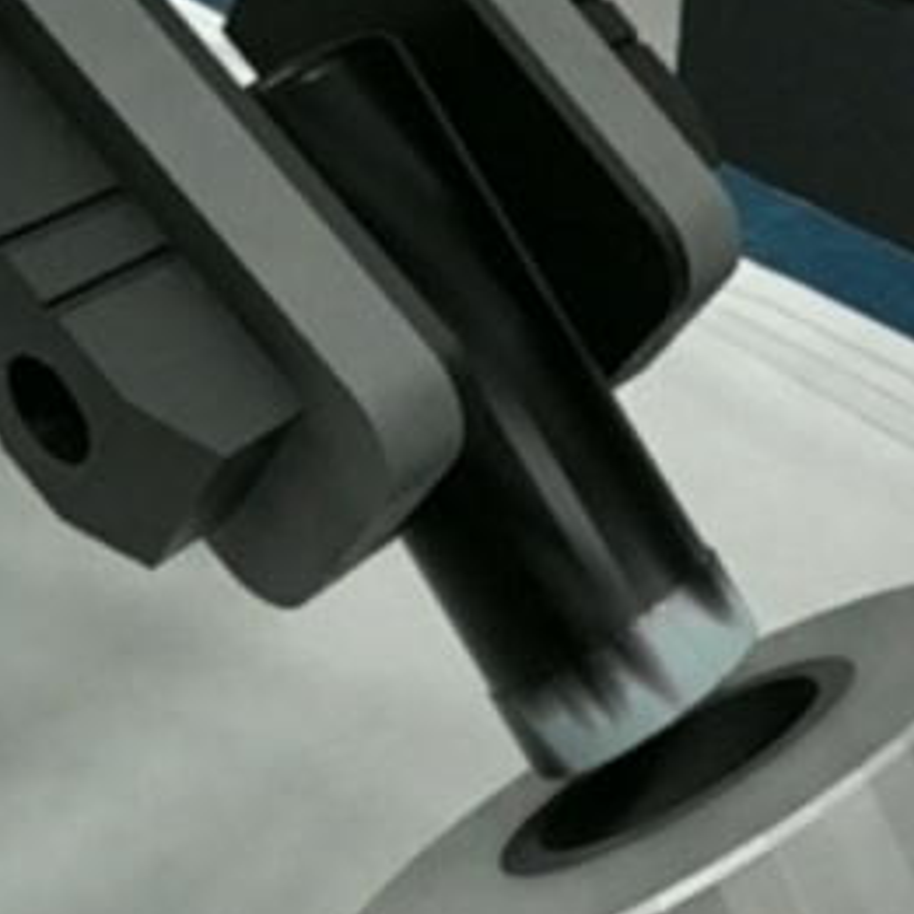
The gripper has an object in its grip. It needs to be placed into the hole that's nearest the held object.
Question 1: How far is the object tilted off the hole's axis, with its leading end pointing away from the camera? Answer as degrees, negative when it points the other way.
3
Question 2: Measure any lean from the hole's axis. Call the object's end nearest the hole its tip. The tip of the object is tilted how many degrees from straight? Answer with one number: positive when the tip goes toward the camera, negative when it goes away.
-3°
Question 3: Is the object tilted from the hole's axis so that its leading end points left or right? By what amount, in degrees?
right, 5 degrees
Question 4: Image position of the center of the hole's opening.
(680, 758)
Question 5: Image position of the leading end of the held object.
(649, 699)
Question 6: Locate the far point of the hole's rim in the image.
(666, 727)
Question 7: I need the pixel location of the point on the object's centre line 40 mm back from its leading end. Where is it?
(318, 146)
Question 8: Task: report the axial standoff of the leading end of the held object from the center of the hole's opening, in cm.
0.41 cm
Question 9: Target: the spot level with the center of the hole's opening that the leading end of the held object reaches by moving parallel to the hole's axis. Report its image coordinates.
(678, 758)
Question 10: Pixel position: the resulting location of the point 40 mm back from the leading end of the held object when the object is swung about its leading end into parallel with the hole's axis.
(374, 124)
